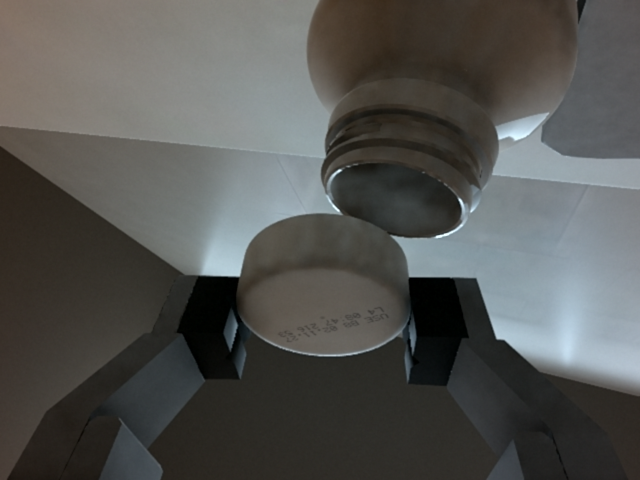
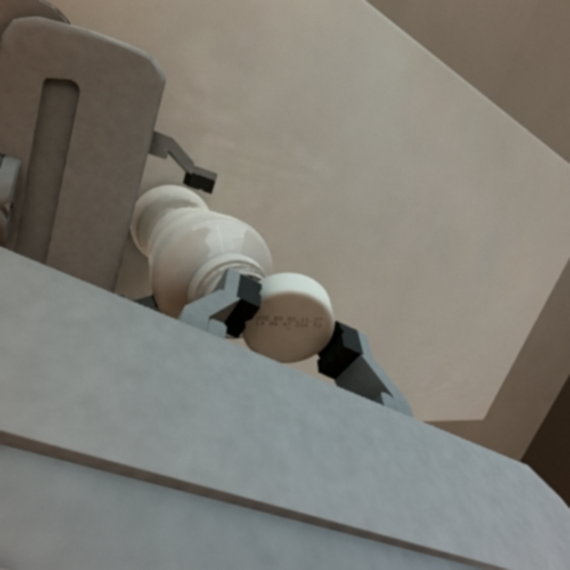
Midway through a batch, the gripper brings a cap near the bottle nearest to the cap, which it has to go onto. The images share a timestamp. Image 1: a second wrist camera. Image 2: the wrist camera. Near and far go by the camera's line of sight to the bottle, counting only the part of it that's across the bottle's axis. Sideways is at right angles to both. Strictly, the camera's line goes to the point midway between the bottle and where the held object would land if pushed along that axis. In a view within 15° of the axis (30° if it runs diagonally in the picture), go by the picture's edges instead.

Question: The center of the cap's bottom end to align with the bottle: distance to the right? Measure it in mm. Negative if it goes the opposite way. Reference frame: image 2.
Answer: -13
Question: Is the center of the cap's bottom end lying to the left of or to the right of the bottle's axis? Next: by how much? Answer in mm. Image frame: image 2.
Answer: 13 mm right
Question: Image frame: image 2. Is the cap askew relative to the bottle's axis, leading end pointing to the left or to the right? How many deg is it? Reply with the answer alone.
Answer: 23° right
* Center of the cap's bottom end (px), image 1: (325, 270)
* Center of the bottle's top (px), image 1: (392, 205)
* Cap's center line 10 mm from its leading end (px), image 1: (323, 306)
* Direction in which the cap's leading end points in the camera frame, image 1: [0.06, -0.73, 0.68]
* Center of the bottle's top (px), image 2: (240, 307)
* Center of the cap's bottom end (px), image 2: (286, 311)
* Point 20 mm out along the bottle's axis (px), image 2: (257, 326)
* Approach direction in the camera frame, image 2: [-0.44, -0.35, 0.83]
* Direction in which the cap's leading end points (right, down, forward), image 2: [-0.06, -0.52, 0.86]
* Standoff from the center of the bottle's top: 16 mm
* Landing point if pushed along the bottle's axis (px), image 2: (271, 297)
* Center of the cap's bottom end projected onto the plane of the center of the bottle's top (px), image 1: (343, 213)
